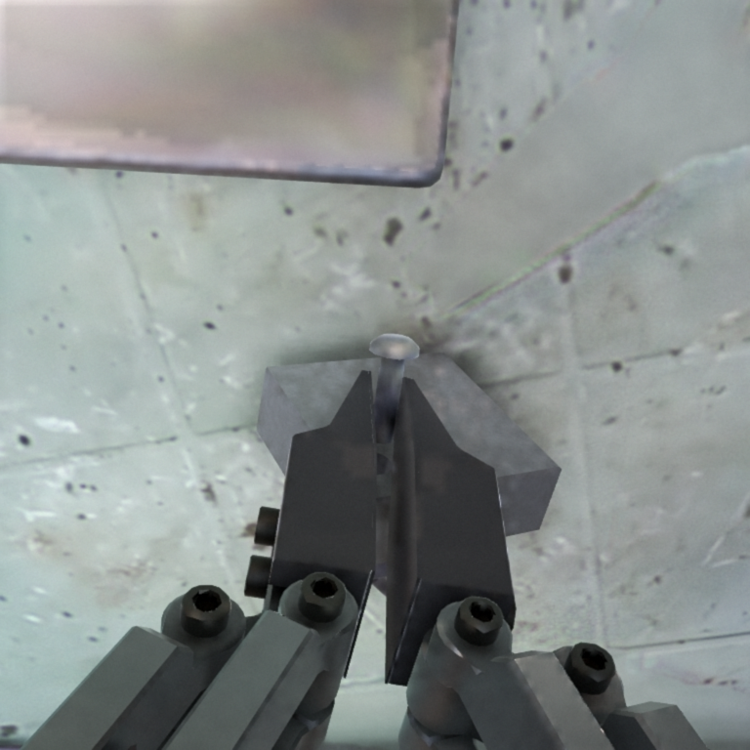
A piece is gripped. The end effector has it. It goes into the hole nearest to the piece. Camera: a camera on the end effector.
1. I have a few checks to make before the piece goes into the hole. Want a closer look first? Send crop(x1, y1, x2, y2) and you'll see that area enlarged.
crop(320, 330, 520, 530)
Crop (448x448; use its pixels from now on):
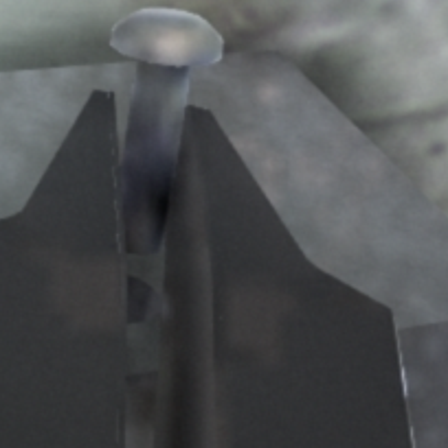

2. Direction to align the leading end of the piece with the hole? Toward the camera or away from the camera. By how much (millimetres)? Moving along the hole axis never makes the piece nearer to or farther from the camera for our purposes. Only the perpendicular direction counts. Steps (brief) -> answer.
Leading end at (137, 244), hole at (120, 298)
Gap along the axis ≈ 2.2 mm
Pushed straight in, it lands at (132, 264)
Its miss has a component of 35.3 px away from the camera
Scale that way ≈ 6.81 px/mm
Offset = 35.3 / 6.81 = 5.2 mm
Final answer: Toward, 5.2 mm

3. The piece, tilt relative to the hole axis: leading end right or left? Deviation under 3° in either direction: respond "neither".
Right

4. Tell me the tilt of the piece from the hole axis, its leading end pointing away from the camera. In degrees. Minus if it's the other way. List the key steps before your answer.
If it were straight, the piece would be seen about 57° from end-on
It's seen about 65° from end-on
Its tail end leans 65 - 57 = 8° away from the camera, so its leading end points toward the camera
Final answer: -8
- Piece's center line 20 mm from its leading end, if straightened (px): (186, 38)
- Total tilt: 10°
